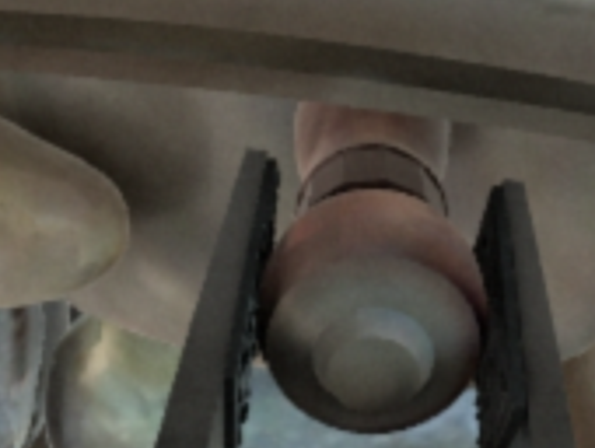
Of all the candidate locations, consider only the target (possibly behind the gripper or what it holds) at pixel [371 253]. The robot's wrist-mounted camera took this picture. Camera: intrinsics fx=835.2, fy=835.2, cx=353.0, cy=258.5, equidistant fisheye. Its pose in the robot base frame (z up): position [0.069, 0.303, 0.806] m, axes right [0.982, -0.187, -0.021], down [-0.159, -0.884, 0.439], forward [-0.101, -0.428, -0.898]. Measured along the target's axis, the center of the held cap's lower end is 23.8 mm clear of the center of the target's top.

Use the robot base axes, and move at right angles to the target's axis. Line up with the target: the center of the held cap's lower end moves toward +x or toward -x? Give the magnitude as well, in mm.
1.2 mm -x
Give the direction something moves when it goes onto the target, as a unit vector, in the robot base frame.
[0.00, 0.00, -1.00]
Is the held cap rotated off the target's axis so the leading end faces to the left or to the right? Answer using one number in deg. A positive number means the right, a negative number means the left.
-1
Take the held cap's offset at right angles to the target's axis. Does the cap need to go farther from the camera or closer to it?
Farther from the camera, by 5.2 mm.
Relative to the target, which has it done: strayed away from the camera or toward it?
toward
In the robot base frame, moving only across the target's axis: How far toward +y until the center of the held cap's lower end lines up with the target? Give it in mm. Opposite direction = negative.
-5.1
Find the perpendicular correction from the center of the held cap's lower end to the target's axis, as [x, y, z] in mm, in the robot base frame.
[-1.2, -5.1, 0.0]
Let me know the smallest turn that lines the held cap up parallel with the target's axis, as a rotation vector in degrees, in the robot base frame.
[-1, 0, 0]
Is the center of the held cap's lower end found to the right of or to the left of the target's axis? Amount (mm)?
0.2 mm right
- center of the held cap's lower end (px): x=372, y=283
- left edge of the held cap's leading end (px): x=268, y=283
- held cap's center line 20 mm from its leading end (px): x=373, y=340
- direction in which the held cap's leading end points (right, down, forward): [0.01, -0.46, 0.89]
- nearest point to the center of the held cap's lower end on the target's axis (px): x=370, y=307
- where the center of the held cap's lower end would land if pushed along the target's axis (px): x=372, y=231
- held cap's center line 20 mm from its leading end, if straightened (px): x=371, y=338
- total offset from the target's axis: 5.2 mm
